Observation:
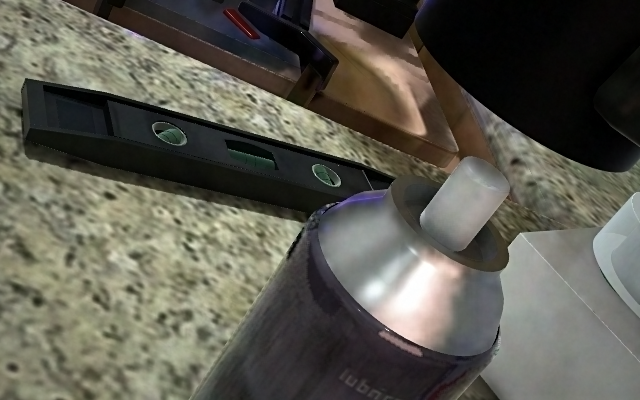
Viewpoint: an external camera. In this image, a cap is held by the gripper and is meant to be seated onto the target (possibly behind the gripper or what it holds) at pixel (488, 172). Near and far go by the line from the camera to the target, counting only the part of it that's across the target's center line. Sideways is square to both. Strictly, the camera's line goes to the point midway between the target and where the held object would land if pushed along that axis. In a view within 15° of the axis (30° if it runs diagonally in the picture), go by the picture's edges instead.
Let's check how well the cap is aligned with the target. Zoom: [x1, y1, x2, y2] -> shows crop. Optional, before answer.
[290, 0, 640, 350]
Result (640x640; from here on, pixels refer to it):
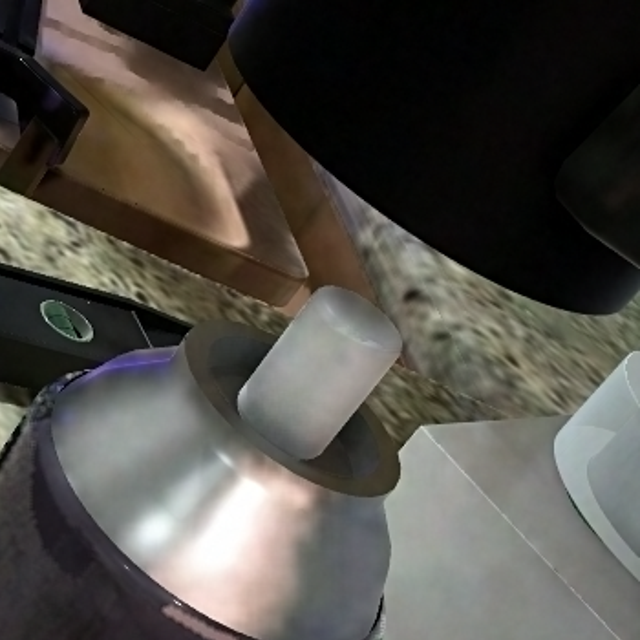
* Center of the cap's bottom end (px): [428, 158]
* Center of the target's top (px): [363, 315]
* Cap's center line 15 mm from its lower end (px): [515, 42]
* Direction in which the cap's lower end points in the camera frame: [-0.48, 0.73, 0.48]

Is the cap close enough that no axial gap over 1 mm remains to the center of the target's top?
No
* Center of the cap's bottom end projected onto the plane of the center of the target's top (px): [330, 289]
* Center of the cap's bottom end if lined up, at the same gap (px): [464, 185]

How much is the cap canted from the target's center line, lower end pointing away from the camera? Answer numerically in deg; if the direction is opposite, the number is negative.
0

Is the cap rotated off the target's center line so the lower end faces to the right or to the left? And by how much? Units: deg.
0°
